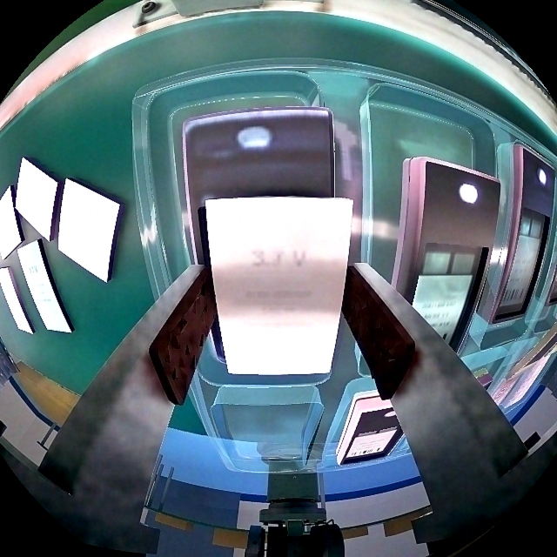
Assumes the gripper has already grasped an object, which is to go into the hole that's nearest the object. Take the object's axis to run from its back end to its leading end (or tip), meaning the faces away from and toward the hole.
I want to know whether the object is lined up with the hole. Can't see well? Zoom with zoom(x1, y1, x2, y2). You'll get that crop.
zoom(180, 130, 470, 420)
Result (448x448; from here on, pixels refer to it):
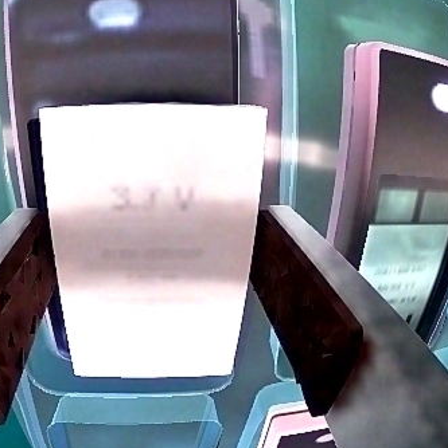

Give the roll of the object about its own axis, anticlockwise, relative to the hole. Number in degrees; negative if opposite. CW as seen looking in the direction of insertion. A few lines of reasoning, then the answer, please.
Across its leading end, its midline runs from [60, 258] to [245, 258]
Matched to the hole, that would run from [60, 261] to [245, 255]
So it's rolled about 2° clockwise
Answer: -2

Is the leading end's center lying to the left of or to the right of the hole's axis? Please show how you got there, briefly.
Leading end at [153, 259], hole at [129, 253]
Gap along the axis ≈ 8.7 mm
Pushed straight in, it lands at [154, 242]
Its miss has a component of 23.5 px to the right
Scale that way ≈ 4.1 px/mm
Offset = 23.5 / 4.1 = 5.7 mm
Answer: Right

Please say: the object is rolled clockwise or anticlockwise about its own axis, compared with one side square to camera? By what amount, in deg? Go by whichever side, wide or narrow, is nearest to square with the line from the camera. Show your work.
Across its leading end, its midline runs from [60, 258] to [245, 258]
Square to the camera, that would run from [60, 260] to [245, 256]
So it's rolled about 1° clockwise
Answer: Clockwise, 1°

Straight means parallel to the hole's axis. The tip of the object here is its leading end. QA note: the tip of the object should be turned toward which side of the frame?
Right

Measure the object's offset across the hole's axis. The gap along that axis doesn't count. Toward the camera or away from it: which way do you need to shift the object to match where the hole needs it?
Away

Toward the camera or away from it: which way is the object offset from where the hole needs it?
Toward

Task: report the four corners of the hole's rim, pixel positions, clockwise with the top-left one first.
[25, 118], [221, 108], [210, 354], [65, 353]

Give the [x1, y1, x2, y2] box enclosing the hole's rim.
[25, 108, 221, 354]

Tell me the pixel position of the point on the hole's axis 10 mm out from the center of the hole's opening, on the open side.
[125, 274]

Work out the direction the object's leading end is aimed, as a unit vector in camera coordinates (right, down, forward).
[-0.01, -0.41, 0.91]
